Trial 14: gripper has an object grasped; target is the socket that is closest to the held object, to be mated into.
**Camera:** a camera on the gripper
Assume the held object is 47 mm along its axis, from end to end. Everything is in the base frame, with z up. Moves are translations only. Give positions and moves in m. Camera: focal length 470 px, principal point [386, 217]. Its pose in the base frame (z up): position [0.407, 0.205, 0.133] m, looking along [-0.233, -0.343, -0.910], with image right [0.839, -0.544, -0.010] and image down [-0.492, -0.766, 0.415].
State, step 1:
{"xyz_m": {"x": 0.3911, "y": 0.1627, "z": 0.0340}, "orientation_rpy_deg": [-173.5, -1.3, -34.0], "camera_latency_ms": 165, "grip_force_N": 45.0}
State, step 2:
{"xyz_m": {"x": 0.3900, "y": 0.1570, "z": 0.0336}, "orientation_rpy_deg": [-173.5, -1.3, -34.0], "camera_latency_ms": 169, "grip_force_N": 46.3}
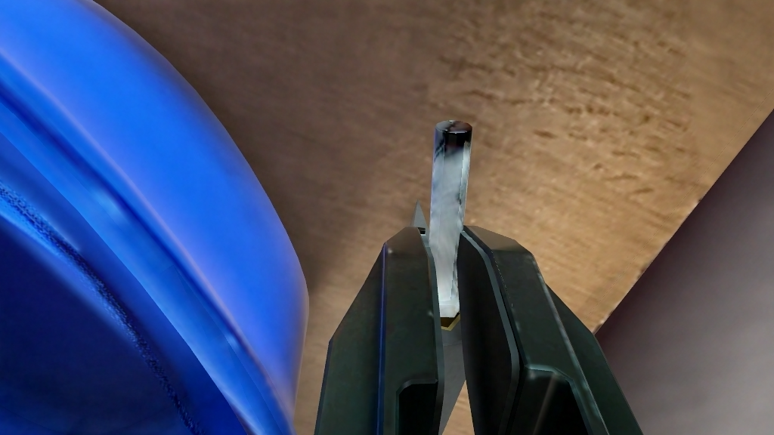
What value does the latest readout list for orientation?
[-173.5, -1.3, -34.0]

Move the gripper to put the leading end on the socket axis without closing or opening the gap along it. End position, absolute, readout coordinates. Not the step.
{"x": 0.3885, "y": 0.1586, "z": 0.0332}
